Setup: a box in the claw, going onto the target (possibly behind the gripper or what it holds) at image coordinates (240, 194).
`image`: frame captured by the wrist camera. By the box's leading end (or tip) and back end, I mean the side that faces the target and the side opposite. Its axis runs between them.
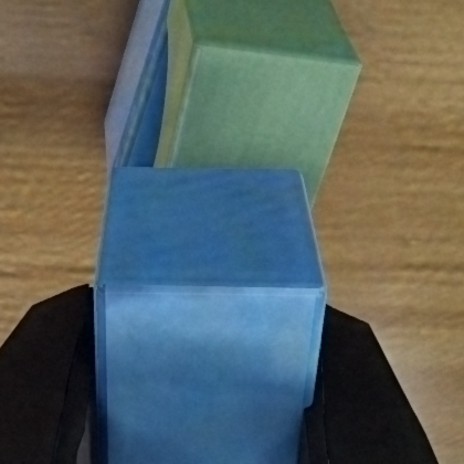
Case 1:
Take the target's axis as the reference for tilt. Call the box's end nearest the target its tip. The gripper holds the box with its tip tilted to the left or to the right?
The tip is tilted to the right.
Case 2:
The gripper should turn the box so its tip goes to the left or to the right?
So the tip goes to the left.
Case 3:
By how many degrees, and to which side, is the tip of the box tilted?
6° to the right
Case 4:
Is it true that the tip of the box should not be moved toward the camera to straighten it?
No
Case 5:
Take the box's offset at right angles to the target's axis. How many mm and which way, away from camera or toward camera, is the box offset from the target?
2.4 mm away from the camera.
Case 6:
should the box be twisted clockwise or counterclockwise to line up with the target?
clockwise
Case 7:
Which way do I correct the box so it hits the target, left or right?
right
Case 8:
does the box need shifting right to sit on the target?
yes
